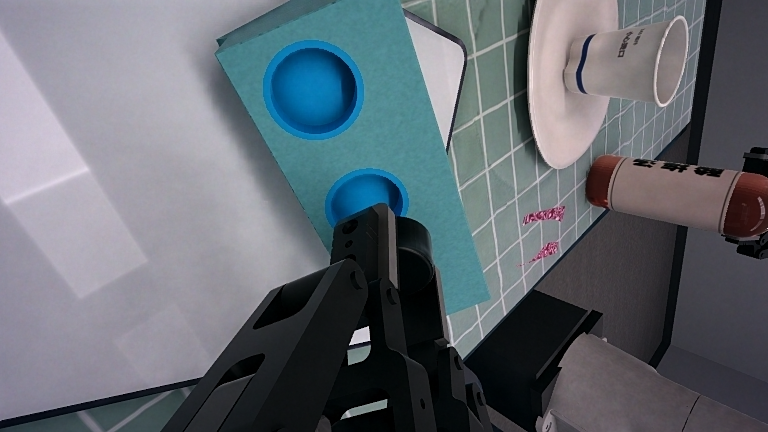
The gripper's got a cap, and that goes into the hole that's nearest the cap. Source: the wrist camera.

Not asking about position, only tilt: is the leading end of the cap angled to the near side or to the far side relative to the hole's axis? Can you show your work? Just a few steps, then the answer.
Leading end at (393, 242)
10 mm back along its center line: (394, 261)
If it were straight, that would be at (397, 258)
The difference has a component of 3.3 px to the far side
At about 2.01 px/mm, that's 3.3 / 2.01 = 1.6 mm
Its tail end leans asin(1.6 / 10) = 9° that way, so its leading end points to the near side
So: Near side
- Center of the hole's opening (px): (367, 206)
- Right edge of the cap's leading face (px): (431, 237)
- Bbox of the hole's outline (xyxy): [330, 174, 402, 236]
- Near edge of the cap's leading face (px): (385, 216)
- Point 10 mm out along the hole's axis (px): (370, 218)
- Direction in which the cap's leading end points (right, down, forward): [-0.02, -0.69, 0.72]
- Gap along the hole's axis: 30.8 mm
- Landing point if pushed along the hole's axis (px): (381, 204)
